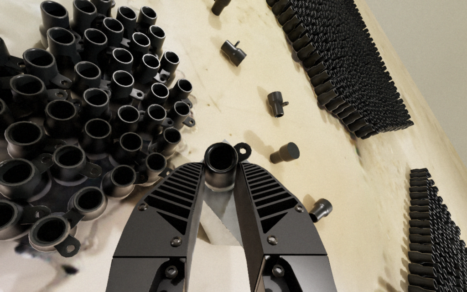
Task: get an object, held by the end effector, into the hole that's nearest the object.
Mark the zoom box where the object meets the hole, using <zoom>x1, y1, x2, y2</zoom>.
<zoom>170, 120, 270, 220</zoom>
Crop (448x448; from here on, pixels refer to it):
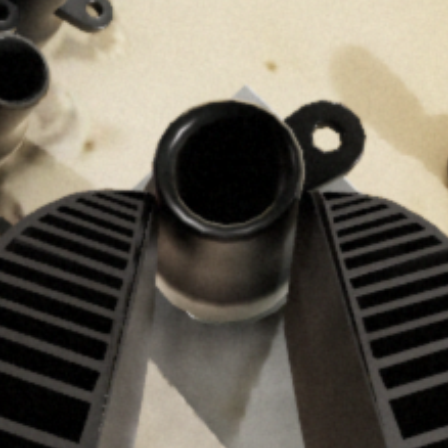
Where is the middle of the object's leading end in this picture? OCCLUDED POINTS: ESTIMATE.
x=225, y=240
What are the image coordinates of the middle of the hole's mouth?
x=232, y=242
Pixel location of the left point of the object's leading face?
x=143, y=239
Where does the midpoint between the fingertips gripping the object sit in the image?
x=225, y=253
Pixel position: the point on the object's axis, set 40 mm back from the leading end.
x=228, y=170
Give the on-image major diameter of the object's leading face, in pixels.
162 px
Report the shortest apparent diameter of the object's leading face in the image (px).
157 px
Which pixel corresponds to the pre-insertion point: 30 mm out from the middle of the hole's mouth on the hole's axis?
x=184, y=187
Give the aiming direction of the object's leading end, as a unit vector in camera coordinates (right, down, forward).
[-0.07, 0.34, 0.94]
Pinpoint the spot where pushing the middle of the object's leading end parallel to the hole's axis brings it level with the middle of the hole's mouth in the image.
x=230, y=246
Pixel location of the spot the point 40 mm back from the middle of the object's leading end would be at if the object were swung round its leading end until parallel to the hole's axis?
x=151, y=156
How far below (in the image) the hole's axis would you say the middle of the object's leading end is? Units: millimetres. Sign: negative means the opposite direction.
0.6
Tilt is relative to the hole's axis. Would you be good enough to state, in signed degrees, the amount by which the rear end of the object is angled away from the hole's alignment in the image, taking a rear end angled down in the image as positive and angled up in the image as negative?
+3°
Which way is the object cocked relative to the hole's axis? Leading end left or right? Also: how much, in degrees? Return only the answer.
left, 14 deg
